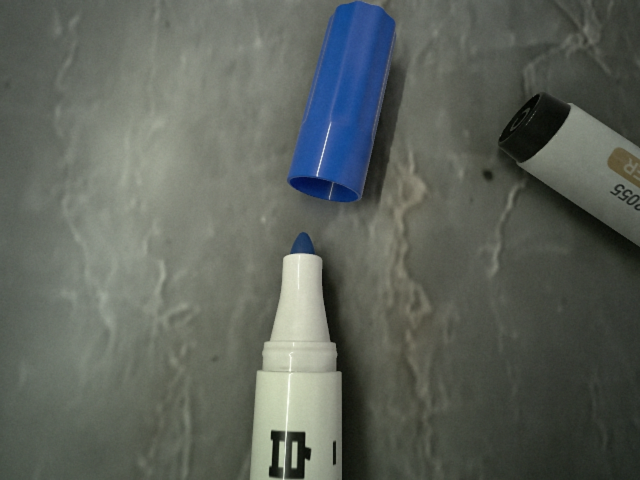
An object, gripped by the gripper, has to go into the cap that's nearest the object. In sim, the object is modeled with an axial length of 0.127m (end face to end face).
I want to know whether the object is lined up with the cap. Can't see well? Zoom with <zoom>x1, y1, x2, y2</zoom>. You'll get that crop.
<zoom>160, 100, 470, 410</zoom>
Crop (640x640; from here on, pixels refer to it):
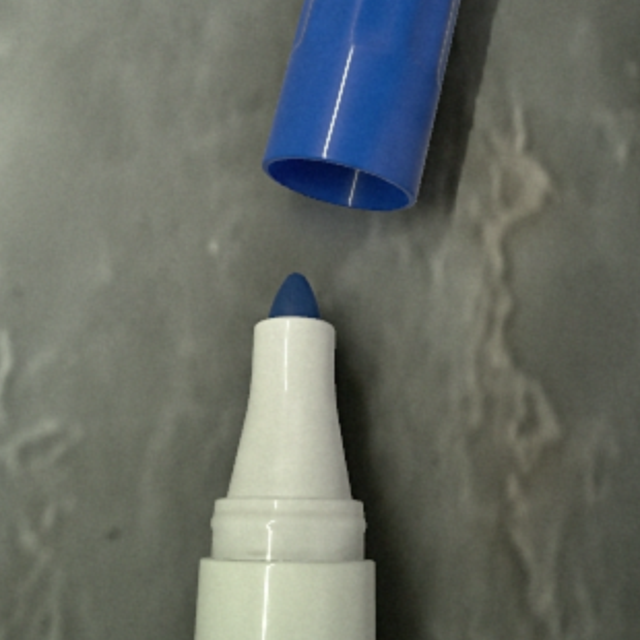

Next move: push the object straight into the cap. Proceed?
No. Tilt the object's back end 12° left and 10° farther from the camera, pivoting on its leading end. Then slide it straight in.
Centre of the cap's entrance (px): [338, 186]
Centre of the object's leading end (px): [296, 273]
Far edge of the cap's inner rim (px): [333, 202]
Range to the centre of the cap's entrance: 7.1 cm
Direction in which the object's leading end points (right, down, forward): [0.02, -0.95, 0.30]
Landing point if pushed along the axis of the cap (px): [318, 181]
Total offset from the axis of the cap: 1.8 mm
